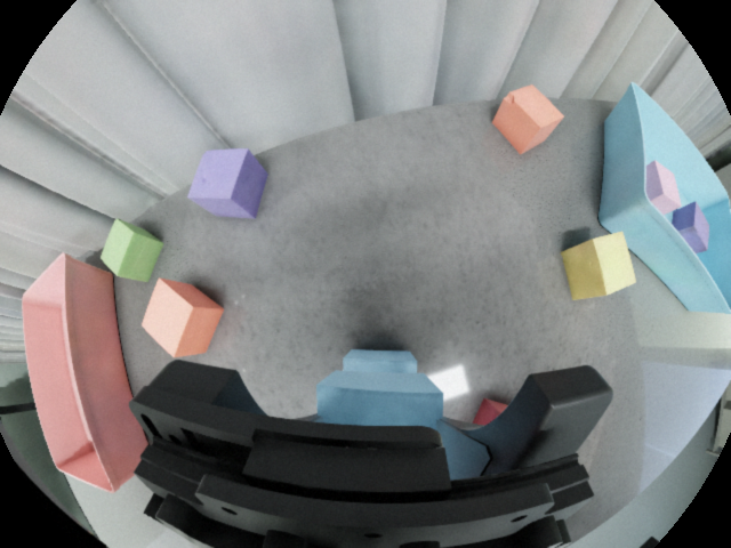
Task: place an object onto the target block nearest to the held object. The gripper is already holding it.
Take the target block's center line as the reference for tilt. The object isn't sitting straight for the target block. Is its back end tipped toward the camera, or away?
Toward

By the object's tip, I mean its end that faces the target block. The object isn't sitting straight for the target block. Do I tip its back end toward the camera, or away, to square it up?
Away
